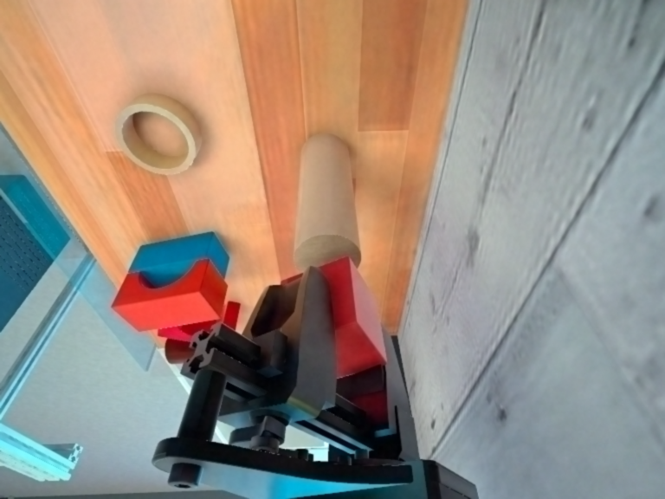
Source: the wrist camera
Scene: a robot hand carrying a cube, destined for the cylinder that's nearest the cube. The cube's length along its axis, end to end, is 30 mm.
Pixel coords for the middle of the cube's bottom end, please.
(330, 290)
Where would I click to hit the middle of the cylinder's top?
(327, 259)
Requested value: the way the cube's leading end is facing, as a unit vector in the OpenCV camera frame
[-0.04, -0.67, 0.74]
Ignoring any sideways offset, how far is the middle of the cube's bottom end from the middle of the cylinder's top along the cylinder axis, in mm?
14.0 mm
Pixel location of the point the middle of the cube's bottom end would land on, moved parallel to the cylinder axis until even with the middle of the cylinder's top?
(329, 265)
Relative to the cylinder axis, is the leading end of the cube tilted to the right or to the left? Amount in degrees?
1° left
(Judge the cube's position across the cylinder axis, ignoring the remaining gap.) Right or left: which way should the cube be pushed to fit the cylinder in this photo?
It should be pushed to the left.
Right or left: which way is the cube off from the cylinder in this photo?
It's off to the right.
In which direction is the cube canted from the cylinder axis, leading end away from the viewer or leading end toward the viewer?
away
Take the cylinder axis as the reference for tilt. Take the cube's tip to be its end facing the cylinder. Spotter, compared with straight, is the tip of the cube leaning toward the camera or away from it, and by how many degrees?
Away from the camera, 2°
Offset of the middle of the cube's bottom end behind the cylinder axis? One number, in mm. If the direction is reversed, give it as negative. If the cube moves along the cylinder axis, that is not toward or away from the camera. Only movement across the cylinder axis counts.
3.5
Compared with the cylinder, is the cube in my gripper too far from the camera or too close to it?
It's too far from the camera.
